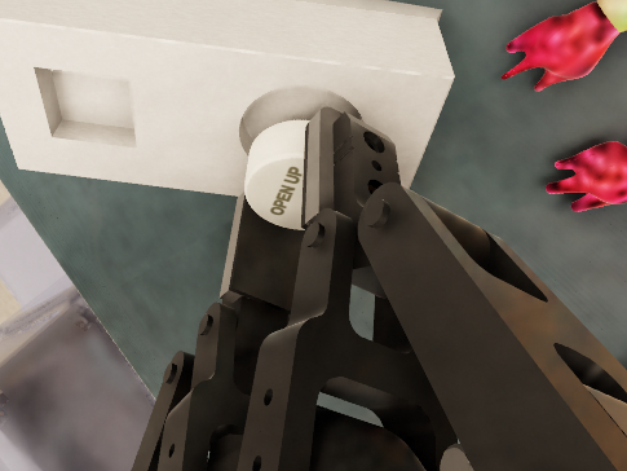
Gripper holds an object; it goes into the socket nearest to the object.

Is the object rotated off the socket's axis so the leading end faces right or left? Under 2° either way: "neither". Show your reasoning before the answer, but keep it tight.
Leading end at [302, 160]
10 mm back along its center line: [300, 185]
If it were straight, that would be at [301, 185]
The difference has a component of 0.6 px left
At about 3.58 px/mm, that's 0.6 / 3.58 = 0.2 mm
Its tail end leans asin(0.2 / 10) = 1° that way, so its leading end points right
=> neither
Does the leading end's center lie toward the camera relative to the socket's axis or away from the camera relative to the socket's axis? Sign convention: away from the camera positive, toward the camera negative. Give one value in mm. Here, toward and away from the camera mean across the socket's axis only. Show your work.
Leading end at [302, 160], socket at [302, 137]
Gap along the axis ≈ 3.4 mm
Pushed straight in, it lands at [303, 152]
Its miss has a component of 15.6 px away from the camera
Scale that way ≈ 2.49 px/mm
Offset = 15.6 / 2.49 = 6.3 mm
=> 6.3
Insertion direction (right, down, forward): [0.07, -0.66, 0.75]
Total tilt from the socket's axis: 1°
